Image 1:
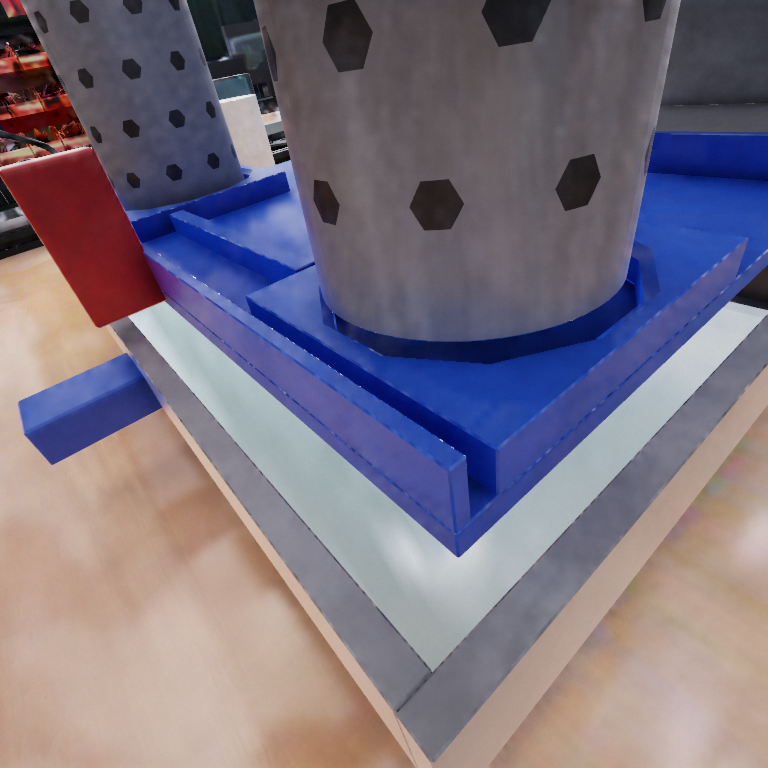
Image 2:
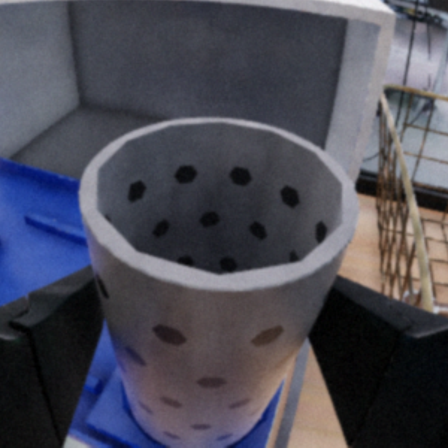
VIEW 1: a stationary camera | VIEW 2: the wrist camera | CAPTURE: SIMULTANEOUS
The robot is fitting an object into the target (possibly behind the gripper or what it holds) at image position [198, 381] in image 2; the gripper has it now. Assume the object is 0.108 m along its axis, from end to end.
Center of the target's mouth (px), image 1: (475, 269)
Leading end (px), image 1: (464, 266)
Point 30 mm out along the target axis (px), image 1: (468, 102)
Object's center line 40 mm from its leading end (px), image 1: (457, 8)
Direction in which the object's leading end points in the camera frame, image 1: [0.13, 0.80, 0.59]
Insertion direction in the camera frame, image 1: [0.16, 0.78, 0.60]
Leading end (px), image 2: (197, 388)
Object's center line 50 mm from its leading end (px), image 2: (205, 329)
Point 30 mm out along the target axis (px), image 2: (201, 352)
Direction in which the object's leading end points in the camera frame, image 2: [0.00, 0.85, 0.53]
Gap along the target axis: 3 mm
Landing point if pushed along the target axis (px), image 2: (197, 390)
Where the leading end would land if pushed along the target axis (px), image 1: (465, 277)
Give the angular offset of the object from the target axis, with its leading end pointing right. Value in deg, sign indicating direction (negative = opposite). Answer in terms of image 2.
0
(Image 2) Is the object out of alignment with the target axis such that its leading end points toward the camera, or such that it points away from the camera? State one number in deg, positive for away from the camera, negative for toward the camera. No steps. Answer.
-2
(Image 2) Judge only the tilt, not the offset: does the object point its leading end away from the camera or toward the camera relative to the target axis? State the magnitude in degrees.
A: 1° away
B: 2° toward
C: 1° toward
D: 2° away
B
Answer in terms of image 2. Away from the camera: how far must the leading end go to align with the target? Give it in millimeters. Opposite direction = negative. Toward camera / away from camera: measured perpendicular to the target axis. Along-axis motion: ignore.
4
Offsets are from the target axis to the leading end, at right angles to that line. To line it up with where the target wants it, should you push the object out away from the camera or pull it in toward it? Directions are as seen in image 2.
Push out
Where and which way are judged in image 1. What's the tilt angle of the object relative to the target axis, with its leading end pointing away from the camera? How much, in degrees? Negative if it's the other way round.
-1
